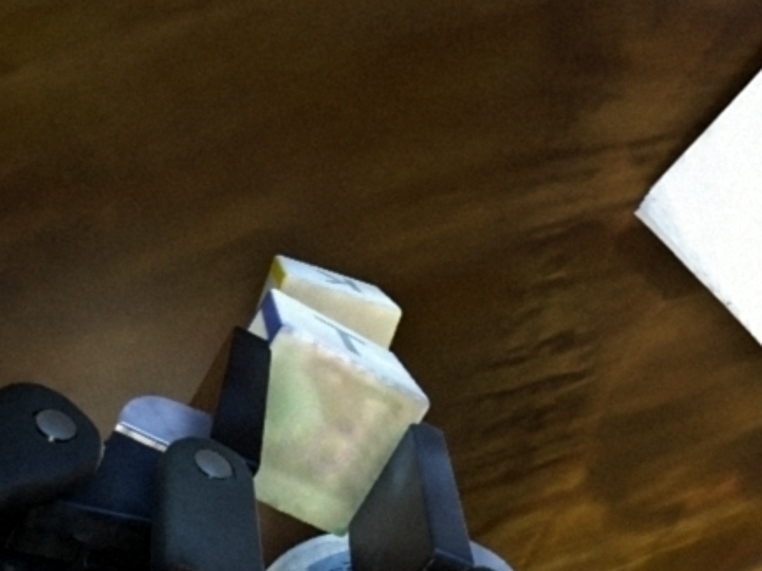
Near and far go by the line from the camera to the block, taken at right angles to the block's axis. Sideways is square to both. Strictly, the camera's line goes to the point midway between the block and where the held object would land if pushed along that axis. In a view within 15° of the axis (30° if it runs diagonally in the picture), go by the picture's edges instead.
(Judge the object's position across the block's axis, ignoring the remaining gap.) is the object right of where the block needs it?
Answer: no
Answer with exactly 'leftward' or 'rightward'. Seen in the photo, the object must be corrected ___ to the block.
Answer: rightward
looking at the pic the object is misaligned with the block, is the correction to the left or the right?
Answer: to the right
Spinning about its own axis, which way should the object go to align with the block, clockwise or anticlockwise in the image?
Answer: It should go anticlockwise.
